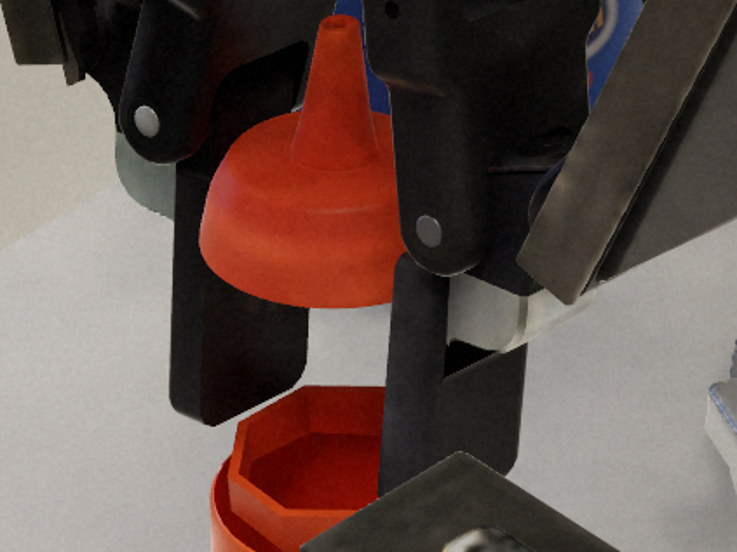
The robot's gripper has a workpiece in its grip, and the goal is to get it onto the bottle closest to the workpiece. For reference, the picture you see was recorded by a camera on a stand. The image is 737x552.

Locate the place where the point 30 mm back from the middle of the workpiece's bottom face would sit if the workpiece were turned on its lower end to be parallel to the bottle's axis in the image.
[316, 54]
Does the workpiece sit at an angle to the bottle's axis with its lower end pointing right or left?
left
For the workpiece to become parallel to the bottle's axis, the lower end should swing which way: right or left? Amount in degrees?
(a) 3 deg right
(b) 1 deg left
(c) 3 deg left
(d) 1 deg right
a
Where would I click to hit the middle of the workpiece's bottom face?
[335, 242]
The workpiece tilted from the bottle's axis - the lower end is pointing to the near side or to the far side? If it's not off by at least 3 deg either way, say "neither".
near side
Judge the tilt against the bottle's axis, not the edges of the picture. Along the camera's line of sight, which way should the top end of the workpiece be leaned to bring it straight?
Toward the camera
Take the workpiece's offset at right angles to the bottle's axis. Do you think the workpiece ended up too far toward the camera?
No
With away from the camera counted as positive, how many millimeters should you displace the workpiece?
-6 mm
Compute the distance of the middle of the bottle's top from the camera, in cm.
71.8 cm
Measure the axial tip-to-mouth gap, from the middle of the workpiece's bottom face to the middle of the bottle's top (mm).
30 mm
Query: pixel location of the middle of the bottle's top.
[335, 450]
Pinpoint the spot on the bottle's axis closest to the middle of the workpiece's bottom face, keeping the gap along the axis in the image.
[317, 271]
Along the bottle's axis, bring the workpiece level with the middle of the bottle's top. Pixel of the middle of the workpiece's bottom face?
[352, 421]
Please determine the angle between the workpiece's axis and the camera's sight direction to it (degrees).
60 deg
